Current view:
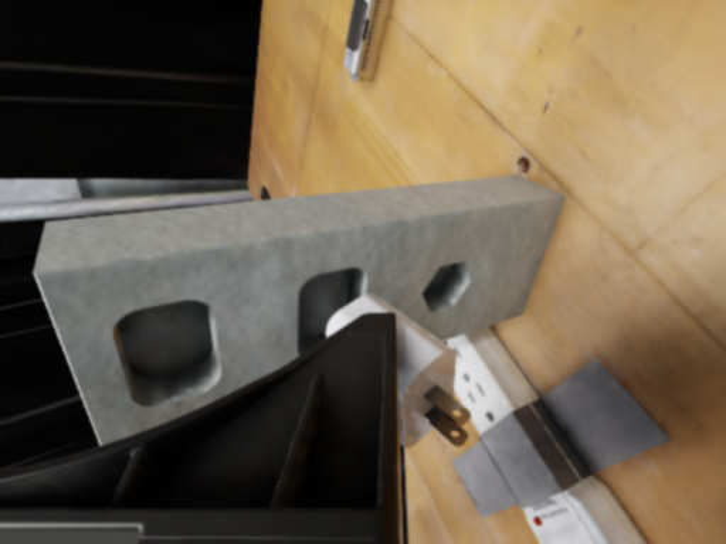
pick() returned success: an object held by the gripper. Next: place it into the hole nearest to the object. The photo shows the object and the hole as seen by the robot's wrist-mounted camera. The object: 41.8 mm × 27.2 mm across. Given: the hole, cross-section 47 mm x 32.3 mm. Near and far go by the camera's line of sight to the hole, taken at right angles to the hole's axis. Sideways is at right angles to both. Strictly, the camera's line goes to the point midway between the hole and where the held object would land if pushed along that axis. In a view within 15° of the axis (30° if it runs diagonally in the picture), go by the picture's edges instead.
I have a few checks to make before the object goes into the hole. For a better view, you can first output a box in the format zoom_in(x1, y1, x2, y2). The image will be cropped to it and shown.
zoom_in(170, 184, 530, 544)
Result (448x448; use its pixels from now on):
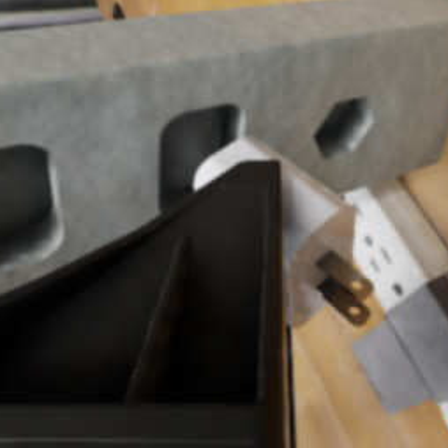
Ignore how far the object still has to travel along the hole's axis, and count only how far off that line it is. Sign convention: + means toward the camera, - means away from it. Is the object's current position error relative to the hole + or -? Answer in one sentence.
The error is -.
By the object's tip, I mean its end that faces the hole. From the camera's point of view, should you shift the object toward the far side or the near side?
The near side
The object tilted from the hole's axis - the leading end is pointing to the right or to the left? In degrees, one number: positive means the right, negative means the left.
-10
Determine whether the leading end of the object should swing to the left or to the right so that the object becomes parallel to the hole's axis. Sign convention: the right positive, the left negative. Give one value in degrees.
10
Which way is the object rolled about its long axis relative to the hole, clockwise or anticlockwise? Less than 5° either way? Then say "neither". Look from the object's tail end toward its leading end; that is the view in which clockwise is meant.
Anticlockwise
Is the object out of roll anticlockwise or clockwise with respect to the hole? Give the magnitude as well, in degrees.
13° anticlockwise
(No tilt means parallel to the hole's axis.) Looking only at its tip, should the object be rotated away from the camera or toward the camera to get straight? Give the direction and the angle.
Away from the camera, 5°
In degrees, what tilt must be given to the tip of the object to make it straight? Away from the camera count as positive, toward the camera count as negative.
+5°
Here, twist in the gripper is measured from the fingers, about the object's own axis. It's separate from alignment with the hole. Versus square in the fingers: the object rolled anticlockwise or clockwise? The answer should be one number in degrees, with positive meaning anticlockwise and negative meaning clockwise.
-1
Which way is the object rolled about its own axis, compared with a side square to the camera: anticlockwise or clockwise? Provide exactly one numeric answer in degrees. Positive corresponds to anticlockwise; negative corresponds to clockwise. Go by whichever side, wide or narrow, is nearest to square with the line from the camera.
-26
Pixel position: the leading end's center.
(231, 192)
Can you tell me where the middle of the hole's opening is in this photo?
(202, 164)
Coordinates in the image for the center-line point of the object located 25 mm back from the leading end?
(282, 236)
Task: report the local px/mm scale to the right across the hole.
2.8
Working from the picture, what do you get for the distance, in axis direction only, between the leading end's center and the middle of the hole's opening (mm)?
16.1
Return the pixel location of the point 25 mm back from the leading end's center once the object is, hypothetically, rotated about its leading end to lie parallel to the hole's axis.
(270, 243)
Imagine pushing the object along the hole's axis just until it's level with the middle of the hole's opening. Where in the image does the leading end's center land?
(210, 165)
